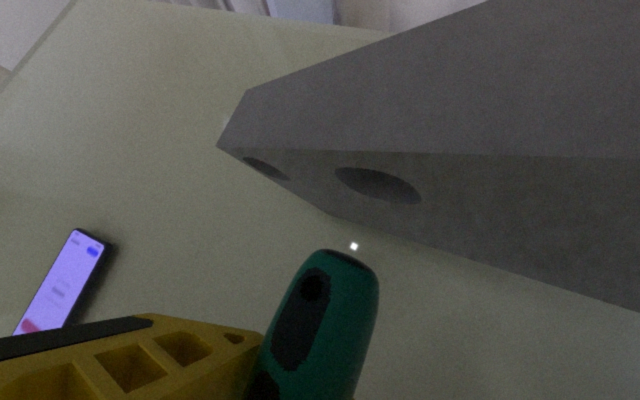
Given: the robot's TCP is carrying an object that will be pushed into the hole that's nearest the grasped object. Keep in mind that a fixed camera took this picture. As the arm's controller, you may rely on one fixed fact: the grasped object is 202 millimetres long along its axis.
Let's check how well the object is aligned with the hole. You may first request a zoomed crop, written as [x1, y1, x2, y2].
[170, 50, 520, 400]
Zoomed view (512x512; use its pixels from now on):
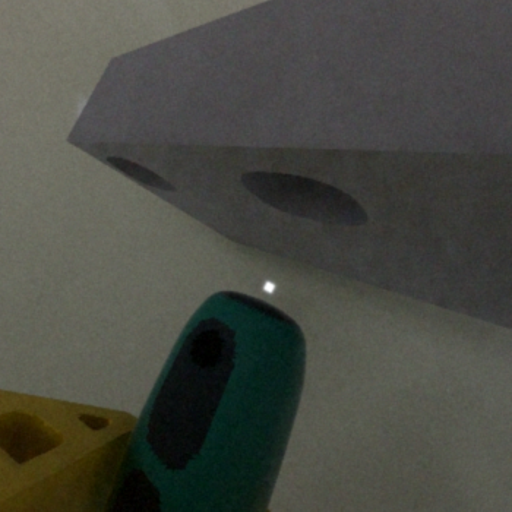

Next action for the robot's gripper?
Move the object 3.0 mm away from the camera. Then push it straight in.

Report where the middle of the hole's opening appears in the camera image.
(300, 200)

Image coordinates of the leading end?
(262, 299)

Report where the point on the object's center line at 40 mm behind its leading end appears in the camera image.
(188, 488)

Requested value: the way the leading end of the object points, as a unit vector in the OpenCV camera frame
[0.40, -0.90, 0.20]

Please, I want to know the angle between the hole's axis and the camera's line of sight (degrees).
72 deg

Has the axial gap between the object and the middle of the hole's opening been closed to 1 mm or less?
no

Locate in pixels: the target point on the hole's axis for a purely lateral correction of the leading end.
(260, 299)

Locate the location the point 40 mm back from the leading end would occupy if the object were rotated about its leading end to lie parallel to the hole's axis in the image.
(189, 484)

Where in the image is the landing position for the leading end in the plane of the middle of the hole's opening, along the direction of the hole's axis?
(302, 196)

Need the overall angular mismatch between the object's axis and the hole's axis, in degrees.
2 deg
